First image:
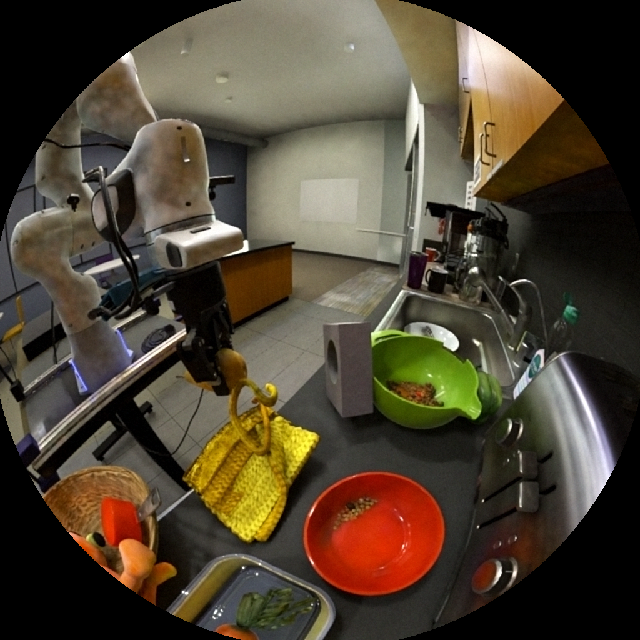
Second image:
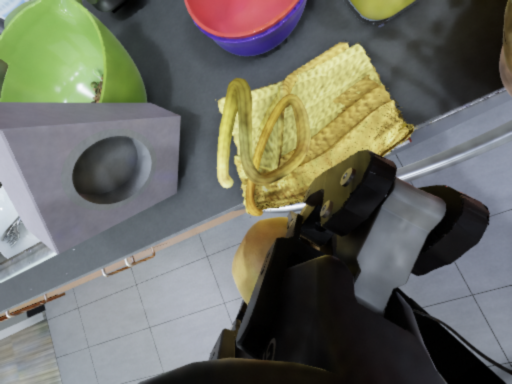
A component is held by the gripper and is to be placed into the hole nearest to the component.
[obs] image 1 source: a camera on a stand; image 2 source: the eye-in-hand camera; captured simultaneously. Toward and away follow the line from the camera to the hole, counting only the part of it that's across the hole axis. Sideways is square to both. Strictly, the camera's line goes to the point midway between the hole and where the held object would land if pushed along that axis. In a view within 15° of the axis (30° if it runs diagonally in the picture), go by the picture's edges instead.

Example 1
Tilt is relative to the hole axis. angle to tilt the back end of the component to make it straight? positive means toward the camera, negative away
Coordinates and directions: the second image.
+8.0°

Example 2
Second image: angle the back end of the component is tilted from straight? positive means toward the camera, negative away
-8.0°

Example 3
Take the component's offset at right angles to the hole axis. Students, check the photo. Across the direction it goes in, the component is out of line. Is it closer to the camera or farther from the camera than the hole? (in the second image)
Farther

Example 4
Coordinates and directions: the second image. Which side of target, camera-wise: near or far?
Far.

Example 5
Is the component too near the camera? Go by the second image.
No
